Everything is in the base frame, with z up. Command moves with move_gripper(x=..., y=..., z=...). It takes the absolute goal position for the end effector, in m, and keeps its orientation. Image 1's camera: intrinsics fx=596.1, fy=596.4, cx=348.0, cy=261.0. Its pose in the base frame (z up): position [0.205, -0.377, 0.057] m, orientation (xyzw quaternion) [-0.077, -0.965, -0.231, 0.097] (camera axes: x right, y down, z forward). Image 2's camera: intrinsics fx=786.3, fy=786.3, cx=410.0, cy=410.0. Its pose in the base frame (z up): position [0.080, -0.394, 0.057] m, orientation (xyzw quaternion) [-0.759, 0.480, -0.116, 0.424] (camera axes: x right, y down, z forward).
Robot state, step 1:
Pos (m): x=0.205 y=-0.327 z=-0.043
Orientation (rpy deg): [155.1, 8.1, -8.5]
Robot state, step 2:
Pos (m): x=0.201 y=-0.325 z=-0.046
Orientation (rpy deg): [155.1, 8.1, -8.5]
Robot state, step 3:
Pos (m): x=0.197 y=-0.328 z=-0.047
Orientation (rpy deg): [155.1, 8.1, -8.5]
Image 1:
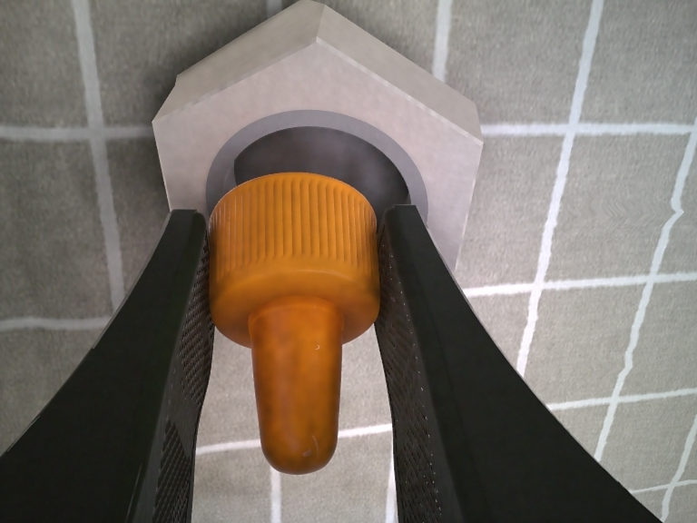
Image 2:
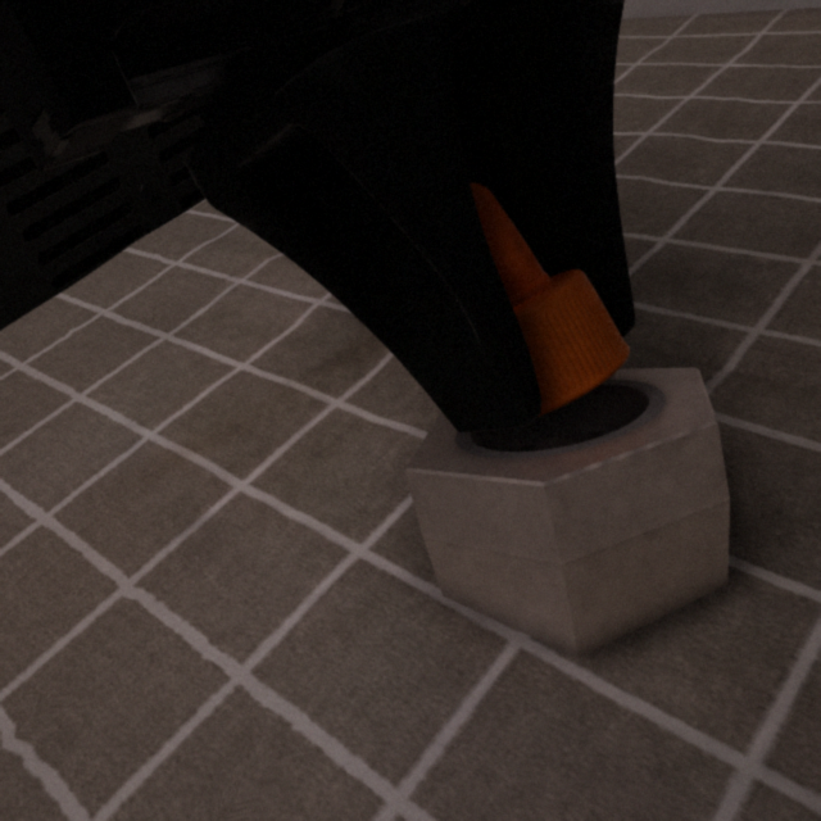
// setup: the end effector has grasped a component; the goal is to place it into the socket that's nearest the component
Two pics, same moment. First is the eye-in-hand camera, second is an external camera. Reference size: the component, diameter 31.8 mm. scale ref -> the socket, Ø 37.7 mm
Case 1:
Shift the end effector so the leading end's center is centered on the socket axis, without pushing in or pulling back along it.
move_gripper(x=0.193, y=-0.328, z=-0.046)
